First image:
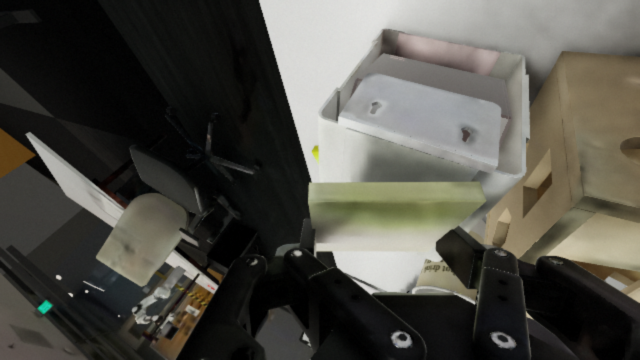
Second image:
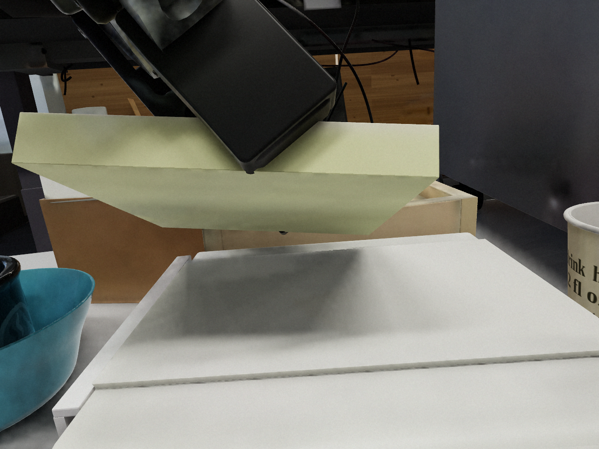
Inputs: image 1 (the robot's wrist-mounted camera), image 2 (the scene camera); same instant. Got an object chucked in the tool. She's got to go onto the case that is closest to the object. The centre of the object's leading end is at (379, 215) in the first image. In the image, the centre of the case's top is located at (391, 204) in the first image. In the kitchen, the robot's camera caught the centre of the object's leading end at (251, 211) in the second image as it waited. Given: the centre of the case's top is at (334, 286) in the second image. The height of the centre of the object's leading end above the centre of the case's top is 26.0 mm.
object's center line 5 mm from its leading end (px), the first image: (380, 223)
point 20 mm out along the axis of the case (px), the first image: (383, 227)
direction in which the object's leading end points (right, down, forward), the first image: [0.01, -0.85, 0.52]
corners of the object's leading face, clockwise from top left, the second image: (9, 162), (439, 177), (368, 235), (162, 227)
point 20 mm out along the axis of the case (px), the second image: (331, 222)
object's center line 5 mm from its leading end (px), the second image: (252, 193)
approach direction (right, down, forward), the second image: [0.07, 0.96, 0.27]
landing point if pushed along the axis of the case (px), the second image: (260, 298)
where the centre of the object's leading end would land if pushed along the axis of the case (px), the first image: (392, 183)
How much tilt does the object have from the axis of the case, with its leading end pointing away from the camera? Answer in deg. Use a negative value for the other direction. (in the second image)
-25
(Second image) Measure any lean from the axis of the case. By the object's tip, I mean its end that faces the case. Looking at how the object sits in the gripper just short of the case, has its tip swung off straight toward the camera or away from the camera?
Its tip has swung 25° toward the camera.
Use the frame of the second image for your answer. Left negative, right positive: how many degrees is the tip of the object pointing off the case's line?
-7°
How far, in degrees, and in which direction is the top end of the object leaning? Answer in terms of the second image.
7° to the right
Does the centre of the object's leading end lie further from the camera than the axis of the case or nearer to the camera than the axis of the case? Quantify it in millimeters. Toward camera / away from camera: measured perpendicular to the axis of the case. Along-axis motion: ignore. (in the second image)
nearer, 3.6 mm
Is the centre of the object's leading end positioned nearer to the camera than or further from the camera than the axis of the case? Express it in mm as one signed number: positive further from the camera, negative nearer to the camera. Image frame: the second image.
-3.6
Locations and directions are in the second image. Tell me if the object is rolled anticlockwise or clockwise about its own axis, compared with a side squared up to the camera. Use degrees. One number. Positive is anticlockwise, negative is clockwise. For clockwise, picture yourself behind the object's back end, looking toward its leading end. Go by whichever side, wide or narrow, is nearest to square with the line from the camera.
-8
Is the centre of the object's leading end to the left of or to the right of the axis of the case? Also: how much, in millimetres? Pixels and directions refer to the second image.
left, 22.1 mm
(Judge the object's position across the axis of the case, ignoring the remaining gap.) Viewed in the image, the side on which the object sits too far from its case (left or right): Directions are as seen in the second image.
Left
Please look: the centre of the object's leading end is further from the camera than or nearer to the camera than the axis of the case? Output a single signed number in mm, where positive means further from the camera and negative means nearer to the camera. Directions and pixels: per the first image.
-21.9
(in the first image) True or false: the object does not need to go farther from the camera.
False
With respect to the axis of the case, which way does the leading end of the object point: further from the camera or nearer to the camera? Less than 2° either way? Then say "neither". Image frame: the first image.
nearer
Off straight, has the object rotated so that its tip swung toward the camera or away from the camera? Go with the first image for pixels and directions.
Toward the camera
